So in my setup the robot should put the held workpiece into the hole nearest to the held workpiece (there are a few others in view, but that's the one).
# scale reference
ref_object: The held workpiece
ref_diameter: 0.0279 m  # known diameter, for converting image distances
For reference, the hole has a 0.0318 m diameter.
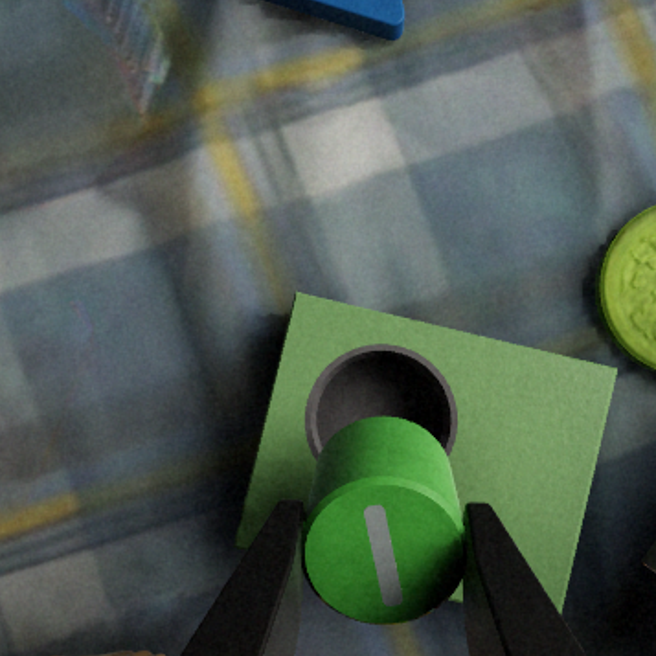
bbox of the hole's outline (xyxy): [311, 350, 451, 490]
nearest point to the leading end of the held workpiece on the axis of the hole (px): [382, 421]
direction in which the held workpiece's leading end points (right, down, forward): [0.02, -0.31, 0.95]

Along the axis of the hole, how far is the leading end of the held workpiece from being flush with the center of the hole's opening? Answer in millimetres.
Can't tell exactly when looking along the axis: roughly 8 to 25 mm. A side view would settle it.
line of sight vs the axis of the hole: 1°

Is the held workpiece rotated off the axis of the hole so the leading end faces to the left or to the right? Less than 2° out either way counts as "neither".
neither
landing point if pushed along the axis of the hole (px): [381, 472]
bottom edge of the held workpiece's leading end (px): [382, 539]

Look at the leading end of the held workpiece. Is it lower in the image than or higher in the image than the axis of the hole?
lower

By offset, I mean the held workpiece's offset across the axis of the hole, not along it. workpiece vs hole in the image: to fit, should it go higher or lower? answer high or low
high
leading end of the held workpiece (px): [382, 478]

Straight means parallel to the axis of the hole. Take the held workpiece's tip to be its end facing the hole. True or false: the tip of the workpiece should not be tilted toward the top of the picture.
True

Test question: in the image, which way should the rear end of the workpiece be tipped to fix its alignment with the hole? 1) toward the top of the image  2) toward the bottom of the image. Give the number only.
1
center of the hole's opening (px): [381, 420]
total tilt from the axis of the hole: 20°
